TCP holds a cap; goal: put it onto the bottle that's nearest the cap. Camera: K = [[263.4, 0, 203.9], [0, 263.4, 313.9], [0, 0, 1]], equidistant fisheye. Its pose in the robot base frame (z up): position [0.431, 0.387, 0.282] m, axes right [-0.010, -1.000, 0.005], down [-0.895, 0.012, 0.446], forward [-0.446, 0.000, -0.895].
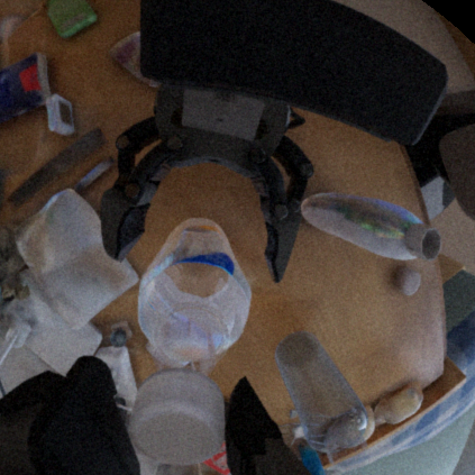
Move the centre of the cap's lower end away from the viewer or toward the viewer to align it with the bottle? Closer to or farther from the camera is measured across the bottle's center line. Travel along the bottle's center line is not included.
toward
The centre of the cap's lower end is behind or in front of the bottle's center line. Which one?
behind
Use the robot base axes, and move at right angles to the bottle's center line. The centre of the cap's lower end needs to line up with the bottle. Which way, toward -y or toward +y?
-y
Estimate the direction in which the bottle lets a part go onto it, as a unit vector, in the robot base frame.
[0.00, 0.00, -1.00]
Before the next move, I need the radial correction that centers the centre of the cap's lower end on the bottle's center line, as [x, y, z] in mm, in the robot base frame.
[6.1, -0.7, 0.0]
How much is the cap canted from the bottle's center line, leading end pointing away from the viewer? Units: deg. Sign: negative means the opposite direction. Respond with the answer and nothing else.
4
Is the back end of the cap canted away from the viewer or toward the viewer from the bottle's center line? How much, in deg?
toward, 4 degrees
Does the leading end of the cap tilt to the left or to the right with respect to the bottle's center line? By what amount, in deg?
right, 1 degree
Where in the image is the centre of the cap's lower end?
(180, 402)
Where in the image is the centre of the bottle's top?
(183, 361)
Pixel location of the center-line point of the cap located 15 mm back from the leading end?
(176, 434)
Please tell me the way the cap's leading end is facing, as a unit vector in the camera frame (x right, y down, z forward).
[0.00, -0.38, 0.92]
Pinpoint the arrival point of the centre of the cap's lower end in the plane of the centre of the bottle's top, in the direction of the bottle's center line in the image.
(182, 373)
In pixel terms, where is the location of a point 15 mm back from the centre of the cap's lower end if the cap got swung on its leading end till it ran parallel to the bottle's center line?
(176, 436)
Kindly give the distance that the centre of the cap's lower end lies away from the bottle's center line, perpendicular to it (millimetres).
6 mm
